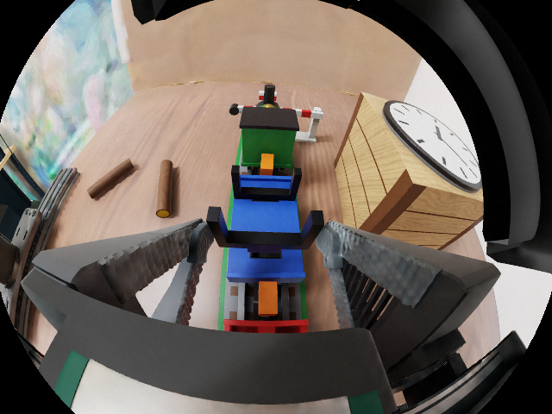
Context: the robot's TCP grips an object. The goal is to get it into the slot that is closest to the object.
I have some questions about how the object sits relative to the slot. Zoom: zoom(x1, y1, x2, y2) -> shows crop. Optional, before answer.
zoom(200, 200, 320, 320)
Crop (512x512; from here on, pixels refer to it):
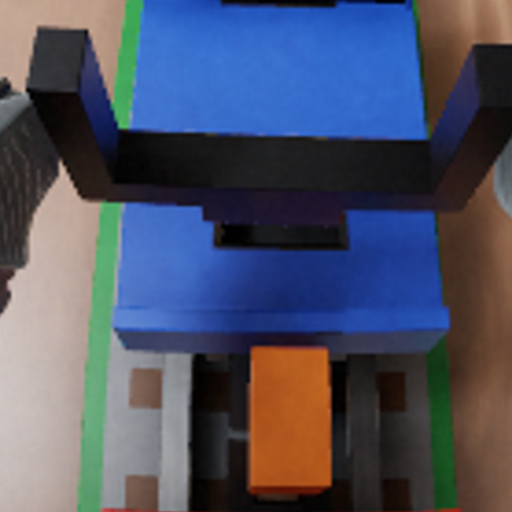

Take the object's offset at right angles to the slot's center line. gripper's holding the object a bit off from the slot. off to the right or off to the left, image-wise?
to the left

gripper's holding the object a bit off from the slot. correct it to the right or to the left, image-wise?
to the right

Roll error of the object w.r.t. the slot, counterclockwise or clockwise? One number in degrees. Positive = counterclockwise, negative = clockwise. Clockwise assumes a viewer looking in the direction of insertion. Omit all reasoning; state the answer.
-1

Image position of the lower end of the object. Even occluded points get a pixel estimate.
x=271, y=204

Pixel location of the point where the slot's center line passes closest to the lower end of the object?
x=286, y=165

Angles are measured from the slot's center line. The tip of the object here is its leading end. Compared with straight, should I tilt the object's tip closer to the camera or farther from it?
Closer to the camera.

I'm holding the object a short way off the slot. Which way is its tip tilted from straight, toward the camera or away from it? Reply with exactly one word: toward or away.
away

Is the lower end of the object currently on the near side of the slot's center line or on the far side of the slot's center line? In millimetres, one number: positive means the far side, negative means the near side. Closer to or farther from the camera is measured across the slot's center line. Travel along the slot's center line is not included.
-7

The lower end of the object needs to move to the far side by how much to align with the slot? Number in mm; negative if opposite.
7

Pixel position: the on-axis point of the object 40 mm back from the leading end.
x=280, y=80

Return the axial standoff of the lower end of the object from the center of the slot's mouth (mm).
22 mm

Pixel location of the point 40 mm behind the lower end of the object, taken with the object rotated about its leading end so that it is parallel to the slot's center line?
x=284, y=64

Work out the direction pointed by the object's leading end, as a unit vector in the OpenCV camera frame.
[-0.08, 0.52, 0.85]

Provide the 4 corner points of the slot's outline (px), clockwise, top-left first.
x=219, y=192, x=340, y=193, x=342, y=244, x=218, y=243

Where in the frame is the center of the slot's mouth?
x=280, y=218

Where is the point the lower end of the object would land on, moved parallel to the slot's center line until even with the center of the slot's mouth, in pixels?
x=266, y=253

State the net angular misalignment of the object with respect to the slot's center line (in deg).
3°
